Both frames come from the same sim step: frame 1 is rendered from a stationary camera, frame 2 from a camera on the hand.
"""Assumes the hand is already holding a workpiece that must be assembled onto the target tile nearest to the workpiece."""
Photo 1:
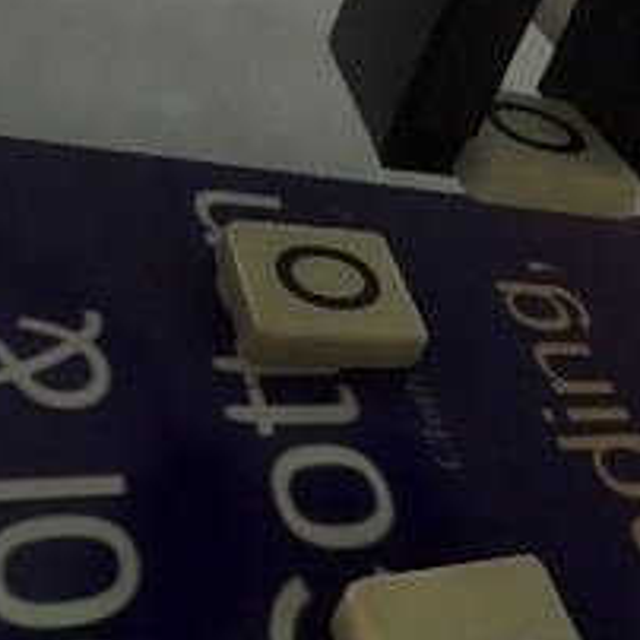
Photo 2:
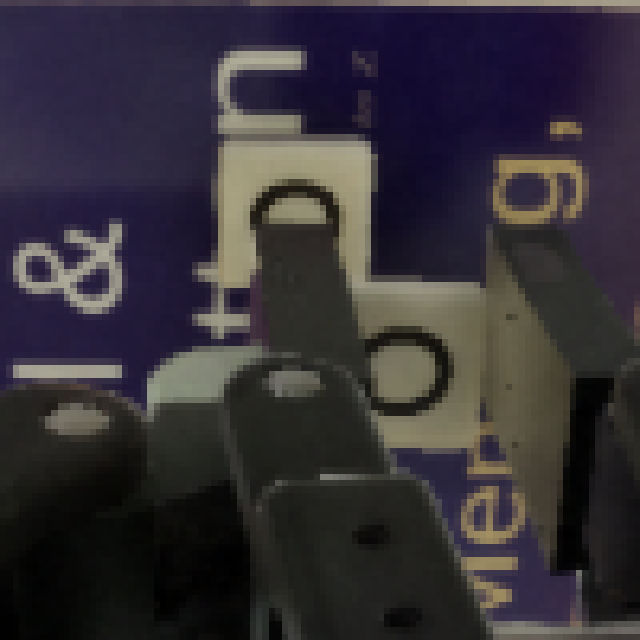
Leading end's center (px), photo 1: (519, 163)
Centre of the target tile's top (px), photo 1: (328, 276)
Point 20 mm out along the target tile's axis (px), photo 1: (399, 125)
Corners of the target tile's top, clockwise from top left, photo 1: (223, 214), (384, 229), (435, 339), (259, 334)
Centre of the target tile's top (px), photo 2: (296, 220)
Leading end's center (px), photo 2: (396, 359)
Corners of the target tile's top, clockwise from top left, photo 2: (220, 146), (376, 147), (368, 291), (217, 292)
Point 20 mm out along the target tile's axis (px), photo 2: (312, 281)
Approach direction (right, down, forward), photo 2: [0.02, -0.35, 0.94]
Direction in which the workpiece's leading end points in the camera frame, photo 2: [0.03, -0.27, 0.96]
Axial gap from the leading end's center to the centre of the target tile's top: 23 mm
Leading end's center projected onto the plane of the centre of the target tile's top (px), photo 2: (369, 283)
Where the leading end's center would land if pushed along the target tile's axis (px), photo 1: (433, 332)
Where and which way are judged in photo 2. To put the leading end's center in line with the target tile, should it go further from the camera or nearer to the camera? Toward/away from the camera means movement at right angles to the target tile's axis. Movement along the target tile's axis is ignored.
Nearer
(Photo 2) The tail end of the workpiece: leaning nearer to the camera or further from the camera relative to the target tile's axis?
Nearer
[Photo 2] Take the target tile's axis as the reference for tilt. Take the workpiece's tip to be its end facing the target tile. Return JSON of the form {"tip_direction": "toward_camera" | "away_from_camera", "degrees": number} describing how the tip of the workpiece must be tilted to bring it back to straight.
{"tip_direction": "toward_camera", "degrees": 5}
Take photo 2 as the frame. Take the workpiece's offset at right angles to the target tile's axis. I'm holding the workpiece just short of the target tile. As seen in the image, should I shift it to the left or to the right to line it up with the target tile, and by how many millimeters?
To the left, 6 mm
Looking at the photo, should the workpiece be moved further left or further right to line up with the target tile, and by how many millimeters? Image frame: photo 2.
Further left, 6 mm
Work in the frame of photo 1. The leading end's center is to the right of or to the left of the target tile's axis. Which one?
Right
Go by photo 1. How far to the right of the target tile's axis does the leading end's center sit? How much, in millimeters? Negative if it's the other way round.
+13
